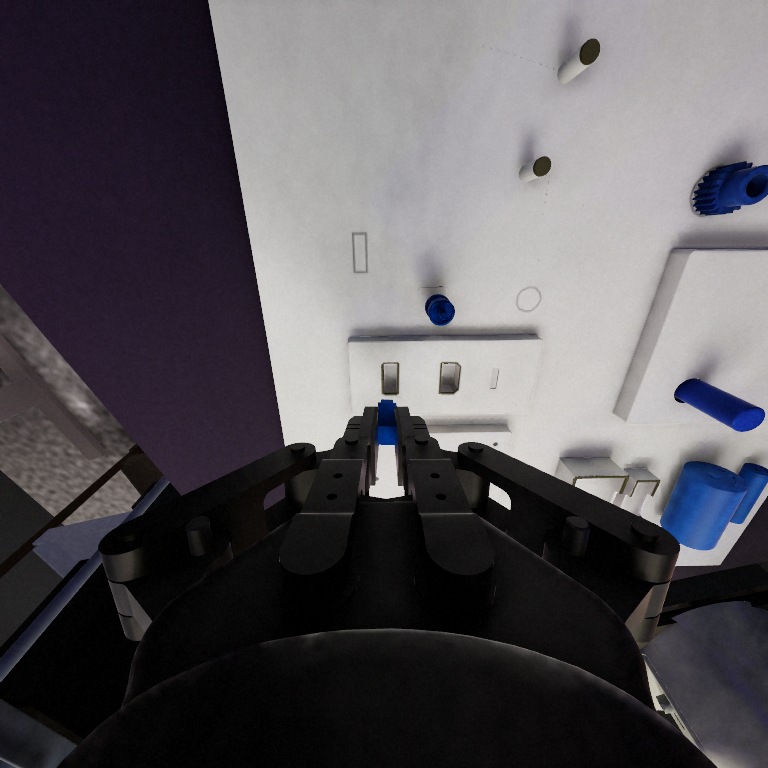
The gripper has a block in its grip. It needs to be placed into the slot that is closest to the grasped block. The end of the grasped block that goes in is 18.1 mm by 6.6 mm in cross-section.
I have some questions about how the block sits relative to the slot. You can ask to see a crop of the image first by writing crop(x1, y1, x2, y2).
crop(330, 340, 460, 470)
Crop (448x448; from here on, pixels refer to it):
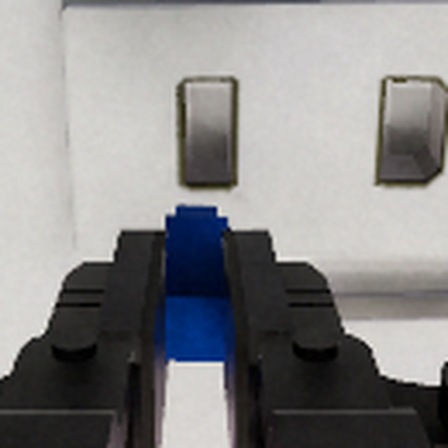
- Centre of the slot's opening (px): (208, 134)
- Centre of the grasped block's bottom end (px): (197, 257)
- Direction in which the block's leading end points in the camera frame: [0.00, -0.28, 0.96]
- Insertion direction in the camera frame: [-0.02, -0.43, 0.90]
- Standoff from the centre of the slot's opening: 30 mm
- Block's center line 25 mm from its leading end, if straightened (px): (201, 350)
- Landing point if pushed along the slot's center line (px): (192, 173)

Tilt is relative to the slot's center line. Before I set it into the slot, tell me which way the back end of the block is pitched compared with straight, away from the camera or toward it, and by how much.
Toward the camera by 9°

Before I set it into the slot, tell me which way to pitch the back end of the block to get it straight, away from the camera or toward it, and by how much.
Away from the camera by 9°

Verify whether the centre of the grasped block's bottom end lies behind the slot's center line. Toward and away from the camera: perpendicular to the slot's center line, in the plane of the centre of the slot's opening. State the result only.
Yes

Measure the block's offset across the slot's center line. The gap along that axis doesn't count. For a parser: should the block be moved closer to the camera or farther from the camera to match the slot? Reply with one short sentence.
It should be moved closer to the camera.

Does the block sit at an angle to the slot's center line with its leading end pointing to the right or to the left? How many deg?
0°

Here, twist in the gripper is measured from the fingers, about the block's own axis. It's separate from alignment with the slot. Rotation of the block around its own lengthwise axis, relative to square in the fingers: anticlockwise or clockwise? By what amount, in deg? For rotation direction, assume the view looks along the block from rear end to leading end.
0°
